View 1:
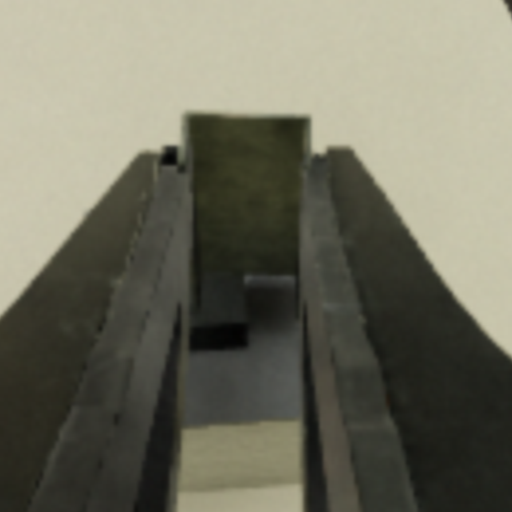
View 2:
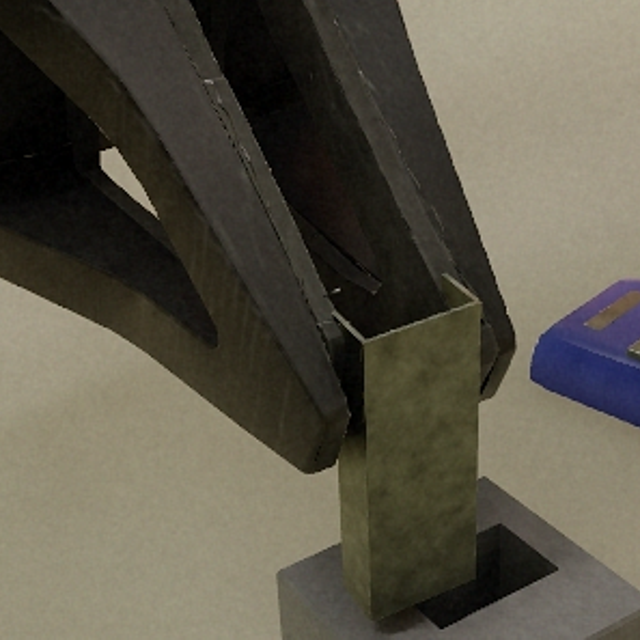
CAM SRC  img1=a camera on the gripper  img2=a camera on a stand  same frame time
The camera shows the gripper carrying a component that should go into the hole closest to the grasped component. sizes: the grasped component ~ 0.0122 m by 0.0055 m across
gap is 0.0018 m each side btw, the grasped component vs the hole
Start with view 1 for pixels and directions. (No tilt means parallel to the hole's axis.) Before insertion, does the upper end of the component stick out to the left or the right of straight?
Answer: right
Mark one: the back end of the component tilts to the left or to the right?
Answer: right
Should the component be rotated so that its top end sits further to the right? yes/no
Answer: no
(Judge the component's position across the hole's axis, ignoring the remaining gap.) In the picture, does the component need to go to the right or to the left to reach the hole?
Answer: It needs to go to the left.
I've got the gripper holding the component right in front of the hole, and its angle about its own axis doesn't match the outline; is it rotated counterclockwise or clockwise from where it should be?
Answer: It's rotated 5° clockwise from where it should be.
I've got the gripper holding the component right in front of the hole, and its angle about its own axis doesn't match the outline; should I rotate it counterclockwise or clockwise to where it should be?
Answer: Rotate it 5° counterclockwise.
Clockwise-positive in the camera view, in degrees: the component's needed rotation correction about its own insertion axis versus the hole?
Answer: -5°
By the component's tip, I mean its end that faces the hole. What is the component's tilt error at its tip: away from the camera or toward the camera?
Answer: The tip is off by 4° toward the camera.
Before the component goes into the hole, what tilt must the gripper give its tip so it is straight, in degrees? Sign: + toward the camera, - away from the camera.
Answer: -4°
